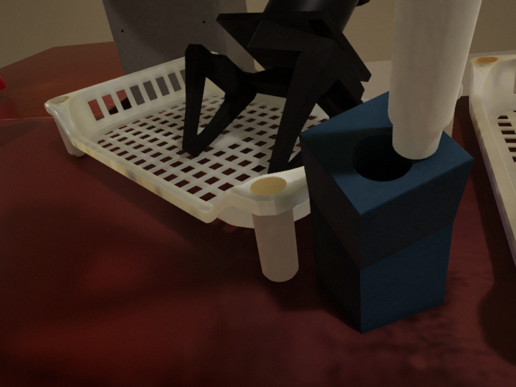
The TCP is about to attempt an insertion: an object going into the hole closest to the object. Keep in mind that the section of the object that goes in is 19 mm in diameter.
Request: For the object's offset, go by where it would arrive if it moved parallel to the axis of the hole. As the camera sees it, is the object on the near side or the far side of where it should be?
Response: the far side

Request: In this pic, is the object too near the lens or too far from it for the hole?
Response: Too far

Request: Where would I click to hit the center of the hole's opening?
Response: (381, 157)

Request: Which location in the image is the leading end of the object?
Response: (415, 142)

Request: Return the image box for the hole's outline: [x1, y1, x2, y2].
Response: [350, 134, 414, 181]

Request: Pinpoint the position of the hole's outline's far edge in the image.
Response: (384, 134)

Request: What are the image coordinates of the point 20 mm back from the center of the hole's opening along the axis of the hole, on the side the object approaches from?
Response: (384, 114)

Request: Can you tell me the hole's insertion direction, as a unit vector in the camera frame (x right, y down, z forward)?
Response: [0.20, 0.57, 0.79]

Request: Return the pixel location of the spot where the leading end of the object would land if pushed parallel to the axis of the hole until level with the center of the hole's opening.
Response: (414, 145)
